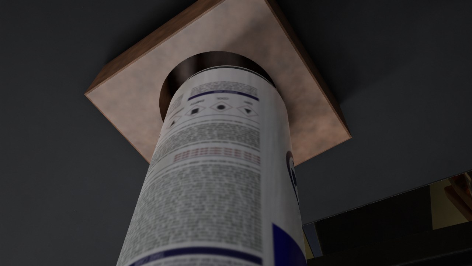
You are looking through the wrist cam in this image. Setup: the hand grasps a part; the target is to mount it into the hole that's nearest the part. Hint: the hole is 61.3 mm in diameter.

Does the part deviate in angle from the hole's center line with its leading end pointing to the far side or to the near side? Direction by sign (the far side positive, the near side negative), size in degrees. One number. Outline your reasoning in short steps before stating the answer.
Leading end at (228, 117)
50 mm back along its center line: (222, 179)
If it were straight, that would be at (223, 177)
The difference has a component of 2.4 px to the far side
At about 1.91 px/mm, that's 2.4 / 1.91 = 1.3 mm
Its tail end leans asin(1.3 / 50) = 1° that way, so its leading end points to the near side
Final answer: -1
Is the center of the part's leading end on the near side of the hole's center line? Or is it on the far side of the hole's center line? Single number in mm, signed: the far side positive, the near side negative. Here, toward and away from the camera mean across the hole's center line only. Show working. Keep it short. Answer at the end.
Leading end at (228, 117), hole at (219, 108)
Gap along the axis ≈ 1.2 mm
Pushed straight in, it lands at (228, 116)
Its miss has a component of 7.1 px to the far side
Scale that way ≈ 1.71 px/mm
Offset = 7.1 / 1.71 = 4.2 mm
Final answer: 4.2
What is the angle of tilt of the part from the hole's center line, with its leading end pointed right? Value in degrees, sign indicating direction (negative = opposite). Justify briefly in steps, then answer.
Leading end at (228, 117)
50 mm back along its center line: (222, 179)
If it were straight, that would be at (223, 177)
The difference has a component of 1.5 px left
At about 2.42 px/mm, that's 1.5 / 2.42 = 0.6 mm
Its tail end leans asin(0.6 / 50) = 1° that way, so its leading end points right
Final answer: 1
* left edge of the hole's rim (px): (158, 102)
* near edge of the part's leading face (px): (233, 65)
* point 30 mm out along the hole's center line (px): (215, 140)
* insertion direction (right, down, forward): [0.02, -0.53, 0.85]
